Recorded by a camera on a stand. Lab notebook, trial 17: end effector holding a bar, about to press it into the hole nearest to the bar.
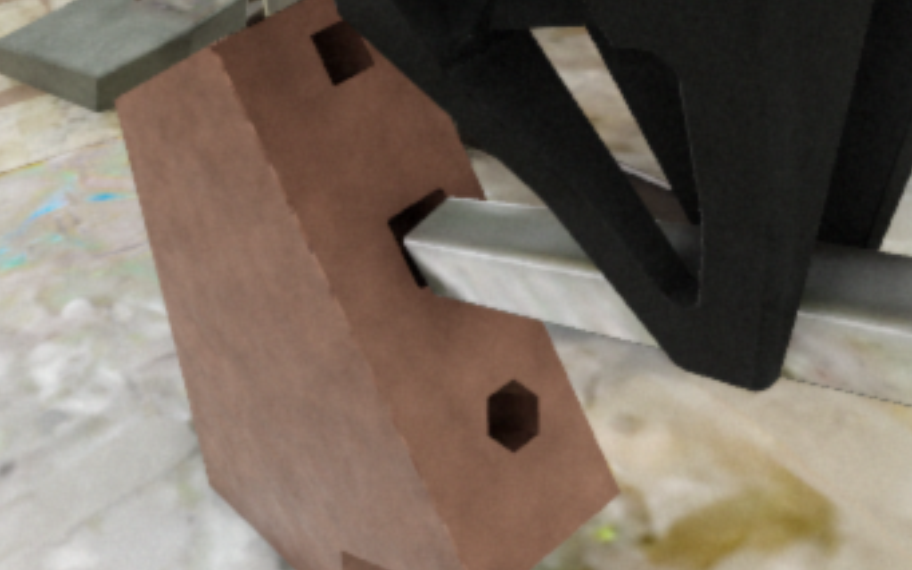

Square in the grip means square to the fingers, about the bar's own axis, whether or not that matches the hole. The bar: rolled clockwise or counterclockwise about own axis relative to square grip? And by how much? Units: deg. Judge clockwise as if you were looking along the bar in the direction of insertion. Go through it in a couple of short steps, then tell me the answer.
Across its leading end, its midline runs from (415, 267) to (462, 223)
Square in the fingers, that would run from (412, 263) to (465, 228)
So it's rolled about 10° counterclockwise
=> Counterclockwise, 10°
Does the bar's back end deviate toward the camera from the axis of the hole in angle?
No
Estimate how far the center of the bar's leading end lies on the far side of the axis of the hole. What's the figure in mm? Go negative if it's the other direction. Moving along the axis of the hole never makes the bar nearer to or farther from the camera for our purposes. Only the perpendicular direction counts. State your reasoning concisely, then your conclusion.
Leading end at (439, 245), hole at (430, 238)
Gap along the axis ≈ 3.5 mm
Pushed straight in, it lands at (428, 246)
Its miss has a component of 2.5 px toward the camera
Scale that way ≈ 3.92 px/mm
Offset = 2.5 / 3.92 = 0.6 mm
=> -0.6
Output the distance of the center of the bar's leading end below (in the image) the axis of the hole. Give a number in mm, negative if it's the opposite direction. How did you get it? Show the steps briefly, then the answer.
Leading end at (439, 245), hole at (430, 238)
Gap along the axis ≈ 3.5 mm
Pushed straight in, it lands at (428, 246)
Its miss has a component of 8.0 px down in the image
Scale that way ≈ 4.75 px/mm
Offset = 8.0 / 4.75 = 1.7 mm
=> 1.7
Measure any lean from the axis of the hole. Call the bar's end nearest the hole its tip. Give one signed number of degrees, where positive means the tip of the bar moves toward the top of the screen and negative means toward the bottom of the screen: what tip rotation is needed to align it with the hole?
-10
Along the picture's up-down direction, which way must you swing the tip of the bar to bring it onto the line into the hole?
Downward
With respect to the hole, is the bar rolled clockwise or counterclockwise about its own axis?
Counterclockwise
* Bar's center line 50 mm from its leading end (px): (642, 282)
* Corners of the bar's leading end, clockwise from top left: (398, 239), (447, 194), (478, 251), (431, 296)
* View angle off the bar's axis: 41°
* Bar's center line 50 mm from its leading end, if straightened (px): (632, 228)
